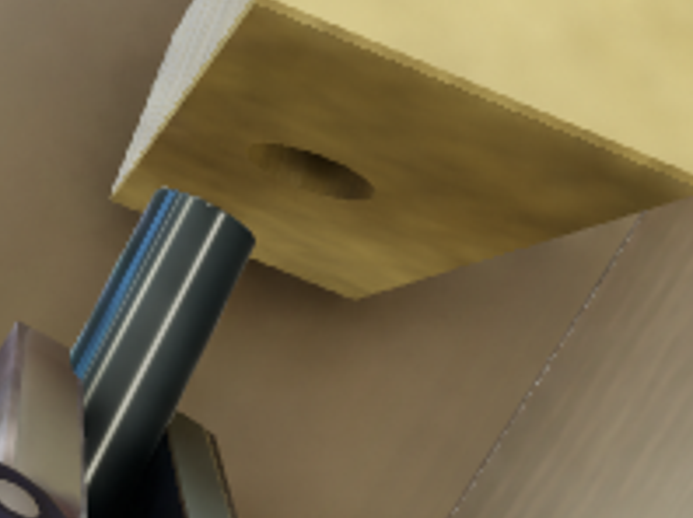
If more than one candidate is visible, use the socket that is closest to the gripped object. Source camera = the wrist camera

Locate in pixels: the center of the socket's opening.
(309, 172)
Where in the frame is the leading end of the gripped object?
(205, 216)
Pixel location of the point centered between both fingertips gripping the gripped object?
(66, 459)
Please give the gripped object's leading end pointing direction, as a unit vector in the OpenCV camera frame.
[0.45, -0.83, 0.34]
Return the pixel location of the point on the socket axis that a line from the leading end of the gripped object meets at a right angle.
(281, 255)
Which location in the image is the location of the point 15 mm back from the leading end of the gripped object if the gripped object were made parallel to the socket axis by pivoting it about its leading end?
(155, 351)
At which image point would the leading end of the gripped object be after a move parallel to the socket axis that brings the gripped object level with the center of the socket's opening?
(236, 131)
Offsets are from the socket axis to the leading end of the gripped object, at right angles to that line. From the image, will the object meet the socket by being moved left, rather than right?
No
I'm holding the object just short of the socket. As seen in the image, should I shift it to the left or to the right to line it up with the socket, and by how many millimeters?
To the right, 9 mm
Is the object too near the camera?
Yes
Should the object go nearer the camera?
No
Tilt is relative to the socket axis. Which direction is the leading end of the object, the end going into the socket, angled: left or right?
right
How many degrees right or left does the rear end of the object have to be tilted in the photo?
6° right.
